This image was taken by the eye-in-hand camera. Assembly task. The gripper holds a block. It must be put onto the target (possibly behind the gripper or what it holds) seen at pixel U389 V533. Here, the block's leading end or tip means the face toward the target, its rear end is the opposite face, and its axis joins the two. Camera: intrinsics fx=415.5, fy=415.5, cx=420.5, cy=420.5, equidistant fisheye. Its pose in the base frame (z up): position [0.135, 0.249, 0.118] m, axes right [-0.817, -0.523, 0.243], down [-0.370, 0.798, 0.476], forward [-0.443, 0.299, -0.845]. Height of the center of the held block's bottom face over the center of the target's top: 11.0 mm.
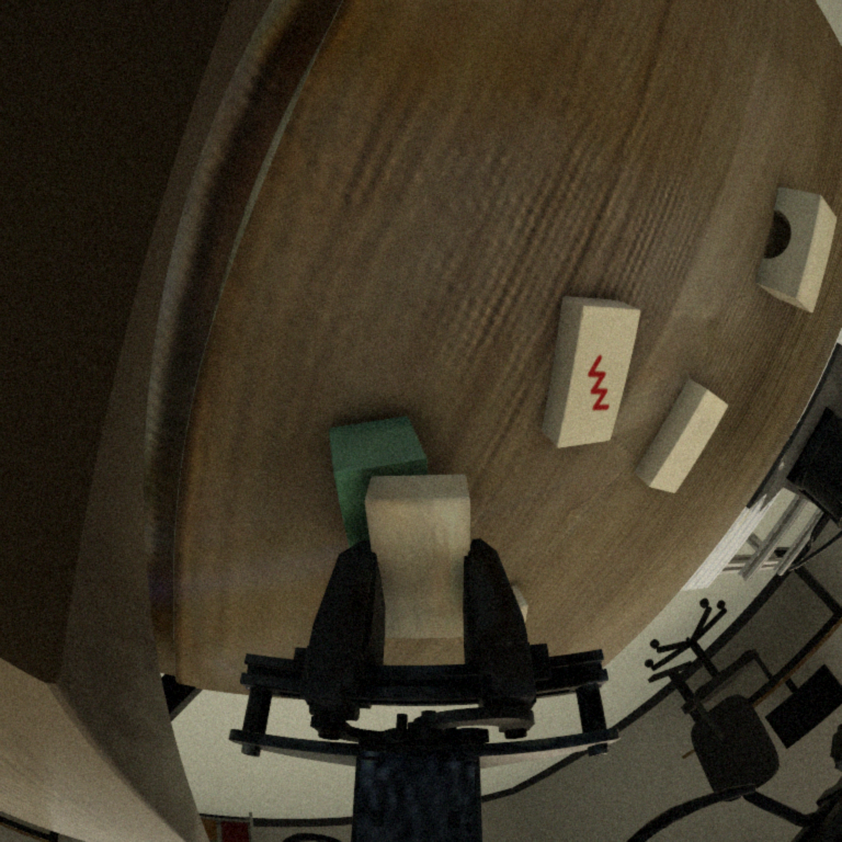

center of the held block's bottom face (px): (423, 550)
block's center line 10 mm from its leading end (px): (423, 569)
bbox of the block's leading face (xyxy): [370, 472, 468, 610]
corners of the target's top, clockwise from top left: (332, 473), (428, 457), (432, 577), (358, 592)
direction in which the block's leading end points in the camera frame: [0.02, -0.35, 0.94]
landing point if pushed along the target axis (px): (416, 529)
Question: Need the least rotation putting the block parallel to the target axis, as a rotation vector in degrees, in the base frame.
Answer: [1, -18, 0]
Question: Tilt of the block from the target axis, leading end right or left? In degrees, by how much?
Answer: 13 degrees right
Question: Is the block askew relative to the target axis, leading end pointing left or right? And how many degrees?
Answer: 13 degrees right
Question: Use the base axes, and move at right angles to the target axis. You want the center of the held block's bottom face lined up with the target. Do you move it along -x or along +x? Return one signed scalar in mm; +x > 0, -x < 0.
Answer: 8.4
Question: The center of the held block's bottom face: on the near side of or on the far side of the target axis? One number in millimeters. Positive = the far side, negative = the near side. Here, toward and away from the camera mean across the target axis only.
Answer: 1.9
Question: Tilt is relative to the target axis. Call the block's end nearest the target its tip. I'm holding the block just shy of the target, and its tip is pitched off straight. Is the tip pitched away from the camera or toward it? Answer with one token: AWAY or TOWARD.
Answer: AWAY
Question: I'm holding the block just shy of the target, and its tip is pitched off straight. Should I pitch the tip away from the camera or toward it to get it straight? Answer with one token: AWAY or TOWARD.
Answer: TOWARD
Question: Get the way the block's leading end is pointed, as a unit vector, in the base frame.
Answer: [-0.30, -0.01, -0.95]
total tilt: 18 degrees
